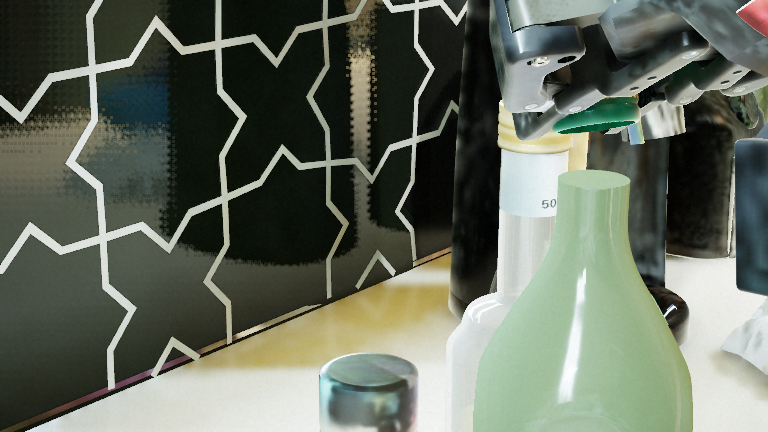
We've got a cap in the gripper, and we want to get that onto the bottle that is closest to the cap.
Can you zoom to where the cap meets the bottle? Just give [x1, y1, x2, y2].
[490, 80, 640, 230]
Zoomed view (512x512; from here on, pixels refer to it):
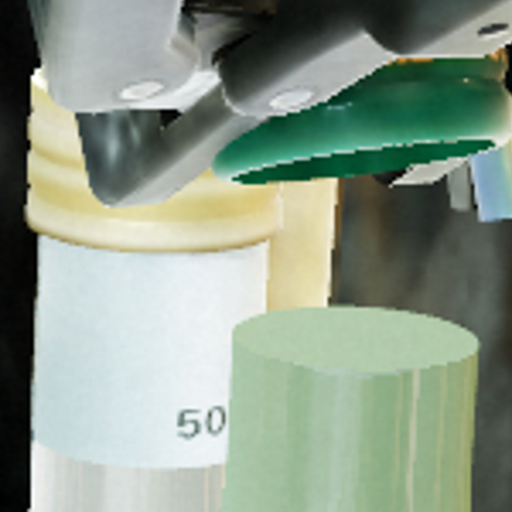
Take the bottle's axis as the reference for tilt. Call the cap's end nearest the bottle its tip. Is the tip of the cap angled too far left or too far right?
Too far right
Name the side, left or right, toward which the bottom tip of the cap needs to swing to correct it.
left
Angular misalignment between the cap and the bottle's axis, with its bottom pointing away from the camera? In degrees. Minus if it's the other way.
-18
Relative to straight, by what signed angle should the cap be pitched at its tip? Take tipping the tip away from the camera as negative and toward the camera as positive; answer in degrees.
-18°
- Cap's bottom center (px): (363, 161)
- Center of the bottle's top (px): (354, 337)
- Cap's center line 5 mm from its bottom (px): (357, 113)
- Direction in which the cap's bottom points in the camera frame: [0.12, 0.99, -0.05]
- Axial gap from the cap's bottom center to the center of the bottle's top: 18.6 mm
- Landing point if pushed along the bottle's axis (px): (354, 338)
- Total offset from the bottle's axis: 0.1 mm
